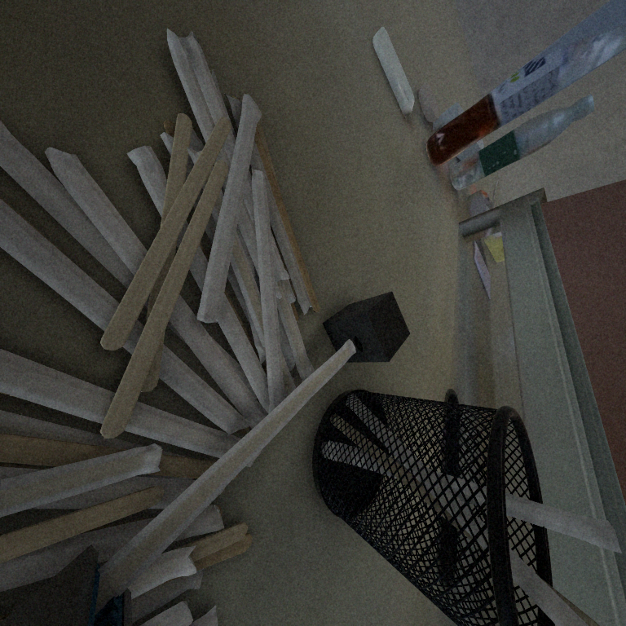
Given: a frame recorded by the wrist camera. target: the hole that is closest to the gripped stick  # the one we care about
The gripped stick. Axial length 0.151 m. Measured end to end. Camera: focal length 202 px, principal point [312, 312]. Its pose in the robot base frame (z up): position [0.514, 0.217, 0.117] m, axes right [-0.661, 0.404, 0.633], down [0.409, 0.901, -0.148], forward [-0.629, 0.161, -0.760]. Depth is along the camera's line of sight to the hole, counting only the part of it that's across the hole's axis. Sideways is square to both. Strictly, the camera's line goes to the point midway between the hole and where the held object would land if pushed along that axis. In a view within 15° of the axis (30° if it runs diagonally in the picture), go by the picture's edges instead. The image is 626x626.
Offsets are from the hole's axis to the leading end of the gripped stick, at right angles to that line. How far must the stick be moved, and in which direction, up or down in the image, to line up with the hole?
1.9 mm down
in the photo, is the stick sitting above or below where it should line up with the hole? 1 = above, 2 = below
1
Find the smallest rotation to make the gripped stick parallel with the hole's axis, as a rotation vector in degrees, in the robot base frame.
[0, 0, 0]
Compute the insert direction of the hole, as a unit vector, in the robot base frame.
[-1.00, 0.00, 0.00]
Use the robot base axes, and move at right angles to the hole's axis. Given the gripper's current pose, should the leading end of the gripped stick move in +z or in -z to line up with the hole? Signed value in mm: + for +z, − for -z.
-1.9
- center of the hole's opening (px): [358, 343]
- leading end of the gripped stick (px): [353, 345]
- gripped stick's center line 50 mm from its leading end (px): [301, 395]
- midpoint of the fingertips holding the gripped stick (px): [70, 611]
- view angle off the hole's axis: 46°
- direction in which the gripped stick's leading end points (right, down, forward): [0.66, -0.41, 0.63]
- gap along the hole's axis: 7.4 mm
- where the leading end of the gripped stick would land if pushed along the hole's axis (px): [358, 339]
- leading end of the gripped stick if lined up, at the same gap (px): [352, 349]
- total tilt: 0°
